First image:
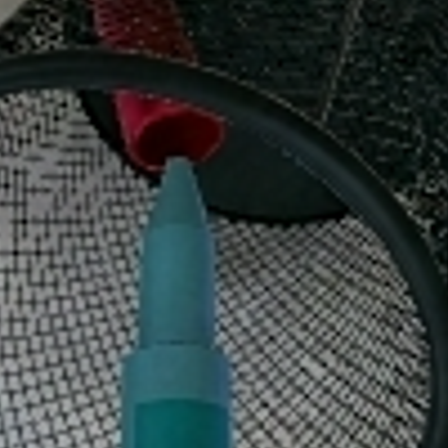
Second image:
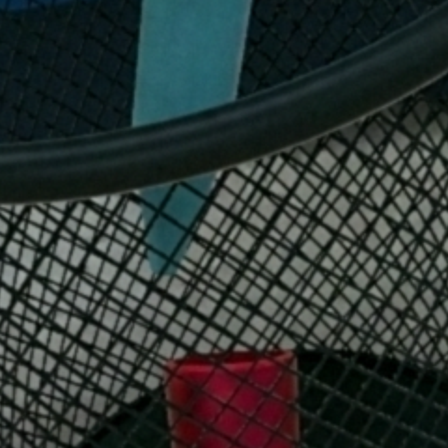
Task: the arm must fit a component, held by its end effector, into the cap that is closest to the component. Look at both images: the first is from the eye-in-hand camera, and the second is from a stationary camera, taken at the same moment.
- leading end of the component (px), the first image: [178, 160]
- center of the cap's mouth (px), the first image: [176, 140]
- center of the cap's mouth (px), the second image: [229, 357]
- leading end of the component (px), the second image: [163, 273]
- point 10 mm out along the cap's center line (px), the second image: [222, 275]
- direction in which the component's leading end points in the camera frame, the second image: [-0.13, 0.91, 0.38]
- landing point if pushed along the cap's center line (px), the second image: [171, 367]
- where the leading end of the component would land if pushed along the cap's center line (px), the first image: [162, 110]

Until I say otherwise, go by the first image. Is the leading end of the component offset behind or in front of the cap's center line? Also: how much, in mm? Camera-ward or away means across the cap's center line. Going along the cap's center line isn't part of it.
in front, 9.0 mm

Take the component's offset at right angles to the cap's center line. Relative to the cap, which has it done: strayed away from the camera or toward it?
toward

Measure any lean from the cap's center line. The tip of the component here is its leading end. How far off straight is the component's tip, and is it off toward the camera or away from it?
5°, toward the camera

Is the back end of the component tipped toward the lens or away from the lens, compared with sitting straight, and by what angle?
Away from the lens, 5°
